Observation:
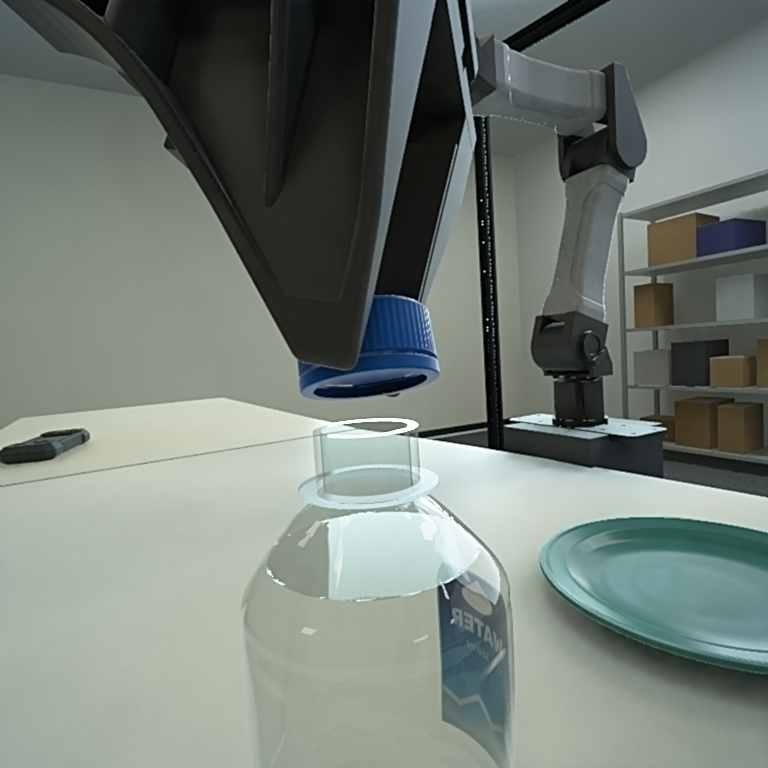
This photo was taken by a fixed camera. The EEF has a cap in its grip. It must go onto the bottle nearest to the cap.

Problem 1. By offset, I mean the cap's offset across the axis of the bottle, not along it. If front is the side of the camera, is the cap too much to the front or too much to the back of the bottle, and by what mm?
Too much to the front, 5.4 mm.
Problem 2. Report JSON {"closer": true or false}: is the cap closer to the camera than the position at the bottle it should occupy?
{"closer": true}
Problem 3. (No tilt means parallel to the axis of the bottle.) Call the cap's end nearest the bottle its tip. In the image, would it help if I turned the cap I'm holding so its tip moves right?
No
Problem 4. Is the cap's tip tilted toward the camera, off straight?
Yes.
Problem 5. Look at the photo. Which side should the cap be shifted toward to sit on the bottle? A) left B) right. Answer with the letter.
A
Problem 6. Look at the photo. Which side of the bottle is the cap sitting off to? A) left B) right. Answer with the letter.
B
